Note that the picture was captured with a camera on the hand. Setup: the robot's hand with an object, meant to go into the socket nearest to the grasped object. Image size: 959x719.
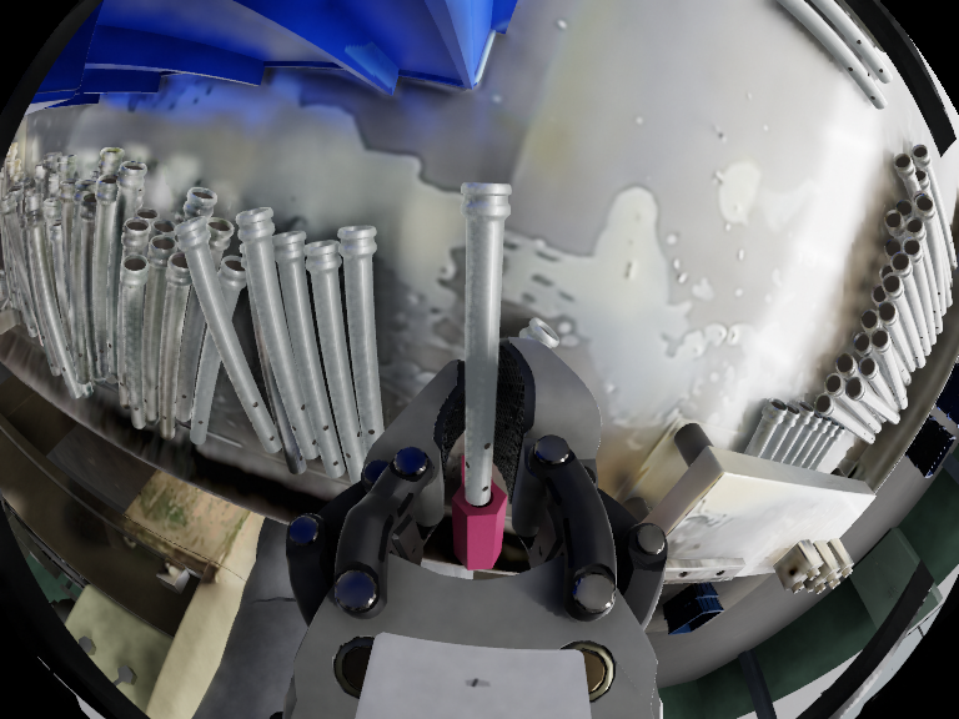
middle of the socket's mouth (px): (479, 496)
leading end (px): (477, 496)
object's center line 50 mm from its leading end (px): (480, 407)
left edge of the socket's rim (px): (465, 496)
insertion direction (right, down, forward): [-0.02, 0.88, 0.47]
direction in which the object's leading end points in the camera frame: [-0.02, 0.88, 0.47]
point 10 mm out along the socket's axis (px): (480, 482)
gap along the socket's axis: 2 mm
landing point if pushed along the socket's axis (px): (477, 500)
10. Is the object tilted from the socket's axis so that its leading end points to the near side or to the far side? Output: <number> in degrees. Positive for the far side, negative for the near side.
0
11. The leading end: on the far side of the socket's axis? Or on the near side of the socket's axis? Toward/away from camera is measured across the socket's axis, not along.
near side
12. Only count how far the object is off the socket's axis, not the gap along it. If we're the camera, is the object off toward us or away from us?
toward us
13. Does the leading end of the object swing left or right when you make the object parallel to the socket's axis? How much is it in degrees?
0°
